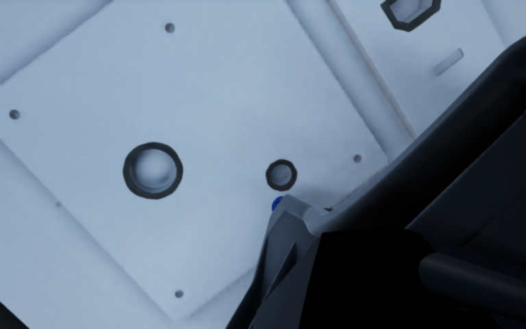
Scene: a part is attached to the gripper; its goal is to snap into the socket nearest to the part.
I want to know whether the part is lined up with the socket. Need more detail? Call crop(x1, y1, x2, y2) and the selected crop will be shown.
crop(230, 150, 330, 250)
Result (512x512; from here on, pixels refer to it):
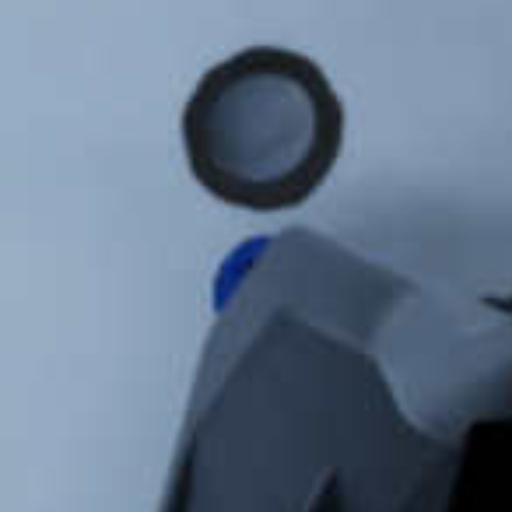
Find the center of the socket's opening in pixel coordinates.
(263, 130)
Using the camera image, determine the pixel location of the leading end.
(265, 289)
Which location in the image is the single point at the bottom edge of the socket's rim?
(262, 185)
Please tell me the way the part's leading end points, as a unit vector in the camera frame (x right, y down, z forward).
[-0.22, -0.09, 0.97]
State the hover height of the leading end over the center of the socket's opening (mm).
13.0
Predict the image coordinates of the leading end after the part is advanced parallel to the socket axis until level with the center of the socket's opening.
(229, 238)
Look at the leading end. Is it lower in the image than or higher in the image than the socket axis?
Lower
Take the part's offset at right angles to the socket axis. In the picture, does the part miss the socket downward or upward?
It misses downward in the picture.
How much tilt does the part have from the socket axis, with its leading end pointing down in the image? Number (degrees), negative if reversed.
7
